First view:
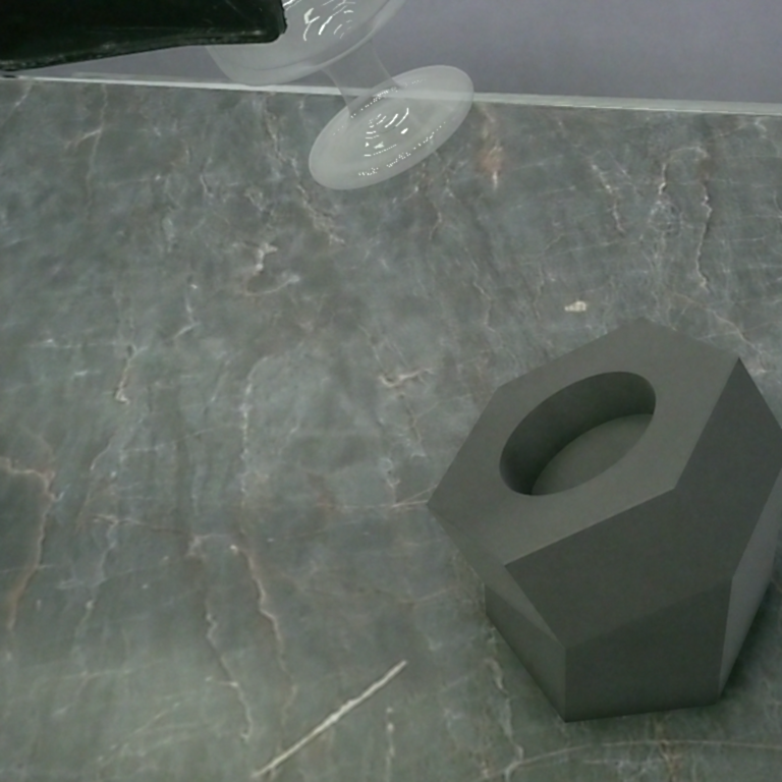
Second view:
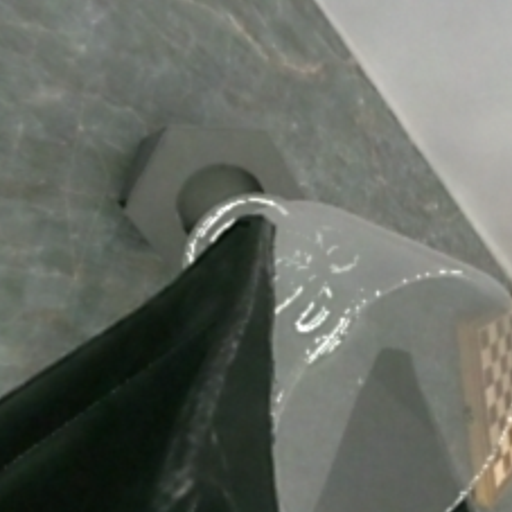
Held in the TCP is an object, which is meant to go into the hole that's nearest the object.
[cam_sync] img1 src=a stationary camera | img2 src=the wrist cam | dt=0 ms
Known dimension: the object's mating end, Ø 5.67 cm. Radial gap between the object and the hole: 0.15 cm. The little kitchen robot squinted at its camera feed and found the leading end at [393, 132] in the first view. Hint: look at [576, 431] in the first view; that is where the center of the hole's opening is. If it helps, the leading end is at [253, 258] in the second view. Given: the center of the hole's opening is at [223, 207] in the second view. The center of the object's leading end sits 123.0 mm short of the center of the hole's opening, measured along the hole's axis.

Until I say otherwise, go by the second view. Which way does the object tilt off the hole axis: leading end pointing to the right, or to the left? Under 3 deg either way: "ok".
left

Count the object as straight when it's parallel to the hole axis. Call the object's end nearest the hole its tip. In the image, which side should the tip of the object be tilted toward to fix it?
Right

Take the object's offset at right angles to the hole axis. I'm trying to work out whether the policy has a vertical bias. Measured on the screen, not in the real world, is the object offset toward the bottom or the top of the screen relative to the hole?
Top

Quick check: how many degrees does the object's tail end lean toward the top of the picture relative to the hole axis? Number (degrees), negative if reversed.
1

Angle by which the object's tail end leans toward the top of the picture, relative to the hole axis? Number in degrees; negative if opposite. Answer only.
1
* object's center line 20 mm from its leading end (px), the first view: [362, 80]
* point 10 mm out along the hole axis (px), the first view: [561, 410]
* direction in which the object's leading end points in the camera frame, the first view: [0.47, 0.70, 0.54]
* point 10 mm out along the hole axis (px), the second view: [225, 210]
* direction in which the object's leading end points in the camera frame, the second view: [-0.50, -0.24, 0.83]
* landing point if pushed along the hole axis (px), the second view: [218, 199]
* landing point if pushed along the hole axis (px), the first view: [583, 418]
